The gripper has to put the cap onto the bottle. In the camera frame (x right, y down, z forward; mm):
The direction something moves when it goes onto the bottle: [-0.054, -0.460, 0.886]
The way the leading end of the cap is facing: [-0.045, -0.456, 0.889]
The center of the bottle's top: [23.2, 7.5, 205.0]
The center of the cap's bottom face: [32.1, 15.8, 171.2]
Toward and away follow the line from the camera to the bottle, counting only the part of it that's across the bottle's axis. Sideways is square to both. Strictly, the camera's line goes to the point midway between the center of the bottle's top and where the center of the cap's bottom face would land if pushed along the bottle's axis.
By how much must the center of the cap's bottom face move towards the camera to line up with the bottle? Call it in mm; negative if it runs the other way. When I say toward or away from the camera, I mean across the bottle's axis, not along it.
-5
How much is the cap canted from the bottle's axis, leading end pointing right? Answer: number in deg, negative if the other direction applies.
0
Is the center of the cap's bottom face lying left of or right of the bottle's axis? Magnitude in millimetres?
right, 9 mm
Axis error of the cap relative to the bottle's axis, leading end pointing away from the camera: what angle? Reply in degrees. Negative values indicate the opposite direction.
0
